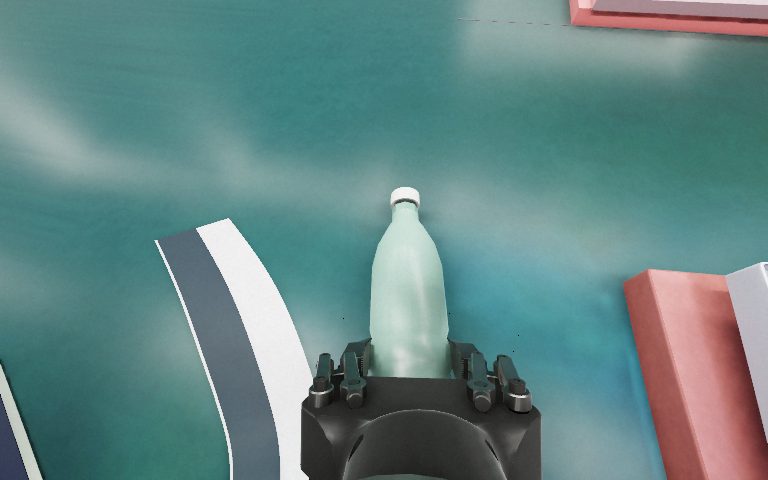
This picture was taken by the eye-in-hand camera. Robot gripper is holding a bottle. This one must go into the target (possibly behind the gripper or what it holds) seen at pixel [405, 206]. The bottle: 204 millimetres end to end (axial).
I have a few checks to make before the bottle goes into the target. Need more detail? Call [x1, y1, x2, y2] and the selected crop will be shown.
[350, 150, 490, 290]
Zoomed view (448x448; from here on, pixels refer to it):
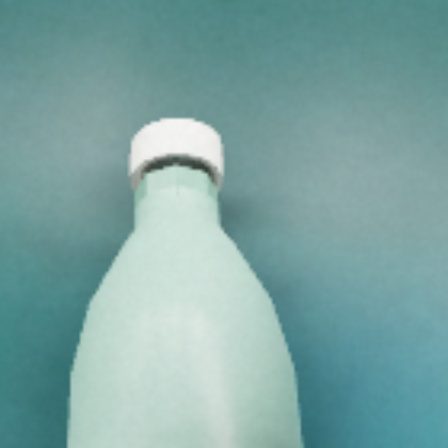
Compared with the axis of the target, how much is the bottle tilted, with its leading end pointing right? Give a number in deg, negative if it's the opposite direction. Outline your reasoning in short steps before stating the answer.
Leading end at [175, 191]
50 mm back along its center line: [180, 335]
If it were straight, that would be at [175, 338]
The difference has a component of 4.4 px right
At about 3.6 px/mm, that's 4.4 / 3.6 = 1.2 mm
Its rear end leans asin(1.2 / 50) = 1° that way, so its leading end points left
Final answer: -1
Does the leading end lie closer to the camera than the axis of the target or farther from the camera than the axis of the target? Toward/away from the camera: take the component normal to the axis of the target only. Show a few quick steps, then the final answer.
Leading end at [175, 191], target at [176, 181]
Gap along the axis ≈ 14.8 mm
Pushed straight in, it lands at [176, 152]
Its miss has a component of 29.1 px closer to the camera
Scale that way ≈ 1.88 px/mm
Offset = 29.1 / 1.88 = 15.5 mm
Final answer: closer
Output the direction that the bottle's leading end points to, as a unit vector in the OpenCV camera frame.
[0.01, -0.85, 0.52]
